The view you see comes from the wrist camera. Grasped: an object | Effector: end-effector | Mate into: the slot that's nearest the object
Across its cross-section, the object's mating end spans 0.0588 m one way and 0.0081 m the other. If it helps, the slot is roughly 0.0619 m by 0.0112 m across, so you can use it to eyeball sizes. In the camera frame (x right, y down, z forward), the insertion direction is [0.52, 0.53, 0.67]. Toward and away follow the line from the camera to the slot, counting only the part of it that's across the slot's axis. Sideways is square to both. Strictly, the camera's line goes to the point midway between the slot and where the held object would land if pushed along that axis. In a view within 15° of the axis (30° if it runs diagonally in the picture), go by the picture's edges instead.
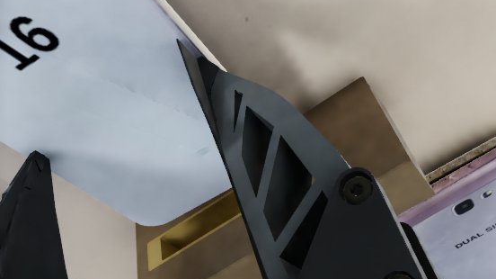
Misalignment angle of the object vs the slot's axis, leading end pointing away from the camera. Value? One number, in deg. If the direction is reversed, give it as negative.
+6.9
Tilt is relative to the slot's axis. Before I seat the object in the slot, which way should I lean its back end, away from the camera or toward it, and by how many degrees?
Away from the camera, by 6.9 degrees.
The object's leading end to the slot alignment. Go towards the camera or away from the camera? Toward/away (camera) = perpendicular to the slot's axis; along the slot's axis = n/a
Away
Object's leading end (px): (217, 186)
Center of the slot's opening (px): (224, 209)
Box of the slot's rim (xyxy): [160, 157, 295, 261]
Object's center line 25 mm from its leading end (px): (175, 152)
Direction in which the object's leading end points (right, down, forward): [0.44, 0.50, 0.75]
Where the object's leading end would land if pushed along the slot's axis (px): (240, 204)
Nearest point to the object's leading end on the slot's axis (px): (201, 192)
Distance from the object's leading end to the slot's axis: 7.2 mm
